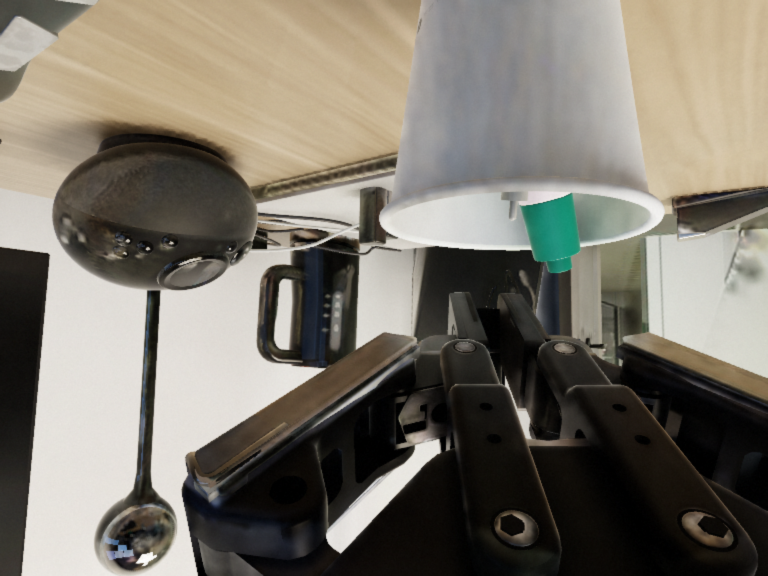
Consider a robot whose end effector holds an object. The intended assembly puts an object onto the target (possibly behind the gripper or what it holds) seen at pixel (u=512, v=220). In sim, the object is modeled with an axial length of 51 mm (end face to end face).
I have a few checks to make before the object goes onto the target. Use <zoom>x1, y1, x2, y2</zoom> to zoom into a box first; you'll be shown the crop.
<zoom>420, 190, 570, 340</zoom>
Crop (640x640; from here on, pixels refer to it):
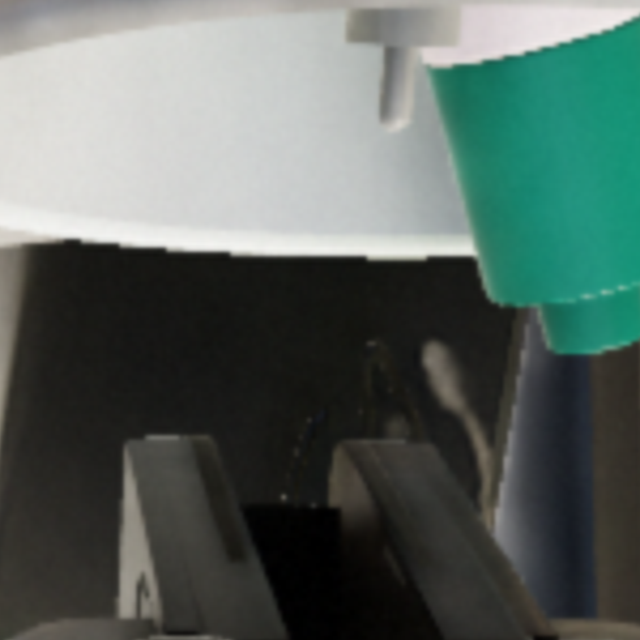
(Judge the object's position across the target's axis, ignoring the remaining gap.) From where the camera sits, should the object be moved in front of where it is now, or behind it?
behind
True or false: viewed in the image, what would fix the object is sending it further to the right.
True
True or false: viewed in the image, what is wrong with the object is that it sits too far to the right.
False
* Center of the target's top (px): (395, 128)
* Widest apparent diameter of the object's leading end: 159 px
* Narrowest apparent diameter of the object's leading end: 9 px
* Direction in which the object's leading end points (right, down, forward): [0.01, -1.00, 0.10]
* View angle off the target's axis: 77.3°
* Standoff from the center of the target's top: 31 mm
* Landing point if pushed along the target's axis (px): (269, 123)
